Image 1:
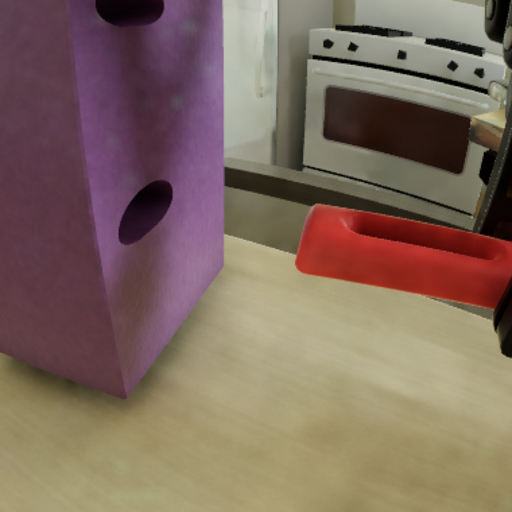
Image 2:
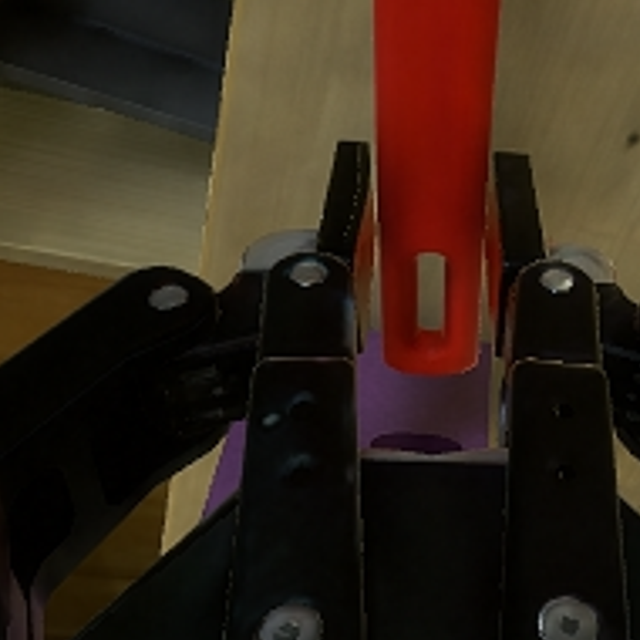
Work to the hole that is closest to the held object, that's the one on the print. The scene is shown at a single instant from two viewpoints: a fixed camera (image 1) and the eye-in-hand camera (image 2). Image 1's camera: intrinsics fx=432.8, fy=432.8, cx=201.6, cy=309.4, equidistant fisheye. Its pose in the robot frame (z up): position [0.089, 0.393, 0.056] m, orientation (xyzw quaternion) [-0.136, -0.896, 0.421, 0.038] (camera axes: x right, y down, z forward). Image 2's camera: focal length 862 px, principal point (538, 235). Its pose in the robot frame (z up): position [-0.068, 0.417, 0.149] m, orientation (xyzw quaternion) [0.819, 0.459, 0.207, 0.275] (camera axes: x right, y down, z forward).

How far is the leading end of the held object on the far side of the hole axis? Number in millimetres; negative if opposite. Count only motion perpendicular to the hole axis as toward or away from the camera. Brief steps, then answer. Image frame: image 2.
Image 2: leading end at (429, 365), hole at (416, 450)
Image 1: leading end at (301, 233), hole at (147, 208)
Let g be the gap along the axis, d the offset away from image 2's camera, and s the offset to the right in image 2
s ≈ 0.8 mm
In image 2 it looks 18.8 mm out along the axis: 0.59 g + 0.81 d = 18.8
In image 1 it looks 27.9 mm out along the axis: 0.88 g + 0.21 d - 0.43 s = 27.9
Solving: g = 32.1 mm, d = -0.2 mm
Answer: -0.2

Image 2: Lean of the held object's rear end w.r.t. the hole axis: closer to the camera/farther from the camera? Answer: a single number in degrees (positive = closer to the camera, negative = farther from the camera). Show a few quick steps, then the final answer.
Leading end at (429, 365)
50 mm back along its center line: (435, 189)
If it were straight, that would be at (450, 190)
The difference has a component of 0.3 px closer to the camera
At about 3.13 px/mm, that's 0.3 / 3.13 = 0.1 mm
Its rear end leans asin(0.1 / 50) = 0° that way
Answer: 0

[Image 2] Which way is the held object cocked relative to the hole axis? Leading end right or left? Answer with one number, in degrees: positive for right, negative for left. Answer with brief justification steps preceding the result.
Leading end at (429, 365)
50 mm back along its center line: (435, 189)
If it were straight, that would be at (450, 190)
The difference has a component of 15.4 px left
At about 5.27 px/mm, that's 15.4 / 5.27 = 2.9 mm
Its rear end leans asin(2.9 / 50) = 3° that way, so its leading end points right
Answer: 3
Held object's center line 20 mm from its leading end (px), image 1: (408, 252)
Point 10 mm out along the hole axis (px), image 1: (191, 215)
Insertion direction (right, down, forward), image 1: [-0.92, -0.22, 0.33]
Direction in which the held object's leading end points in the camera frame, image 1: [-0.94, -0.18, 0.28]
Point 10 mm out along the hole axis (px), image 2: (419, 425)
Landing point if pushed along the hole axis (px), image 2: (419, 451)
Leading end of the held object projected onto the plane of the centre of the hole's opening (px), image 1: (145, 208)
